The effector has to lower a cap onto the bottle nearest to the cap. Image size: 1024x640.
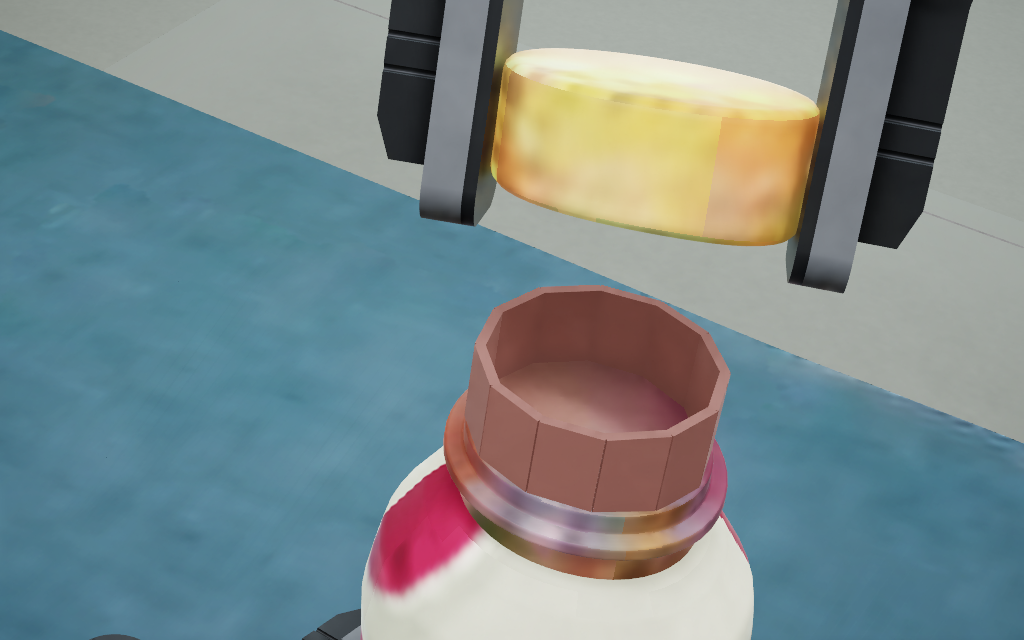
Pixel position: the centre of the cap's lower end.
[644, 206]

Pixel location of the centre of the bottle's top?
[603, 357]

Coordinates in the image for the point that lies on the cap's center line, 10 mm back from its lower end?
[658, 127]

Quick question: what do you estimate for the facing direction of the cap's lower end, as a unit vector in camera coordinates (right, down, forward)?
[-0.14, 0.94, 0.30]

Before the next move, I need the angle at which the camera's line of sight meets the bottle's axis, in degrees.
53.7

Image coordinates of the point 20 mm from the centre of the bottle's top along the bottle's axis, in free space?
[626, 228]

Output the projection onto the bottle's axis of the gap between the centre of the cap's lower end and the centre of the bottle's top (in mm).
22

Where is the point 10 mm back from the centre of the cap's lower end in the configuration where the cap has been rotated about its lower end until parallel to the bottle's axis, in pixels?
[657, 136]

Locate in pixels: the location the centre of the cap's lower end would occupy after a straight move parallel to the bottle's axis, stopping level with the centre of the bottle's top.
[618, 351]

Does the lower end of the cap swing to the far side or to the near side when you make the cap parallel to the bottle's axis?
Far side

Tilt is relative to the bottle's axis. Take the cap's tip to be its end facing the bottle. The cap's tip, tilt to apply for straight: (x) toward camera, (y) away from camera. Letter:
y

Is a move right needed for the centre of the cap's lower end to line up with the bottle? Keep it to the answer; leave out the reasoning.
No

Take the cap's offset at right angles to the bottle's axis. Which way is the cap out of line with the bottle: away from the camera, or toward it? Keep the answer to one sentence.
It is out of line away from the camera.

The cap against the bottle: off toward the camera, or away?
away
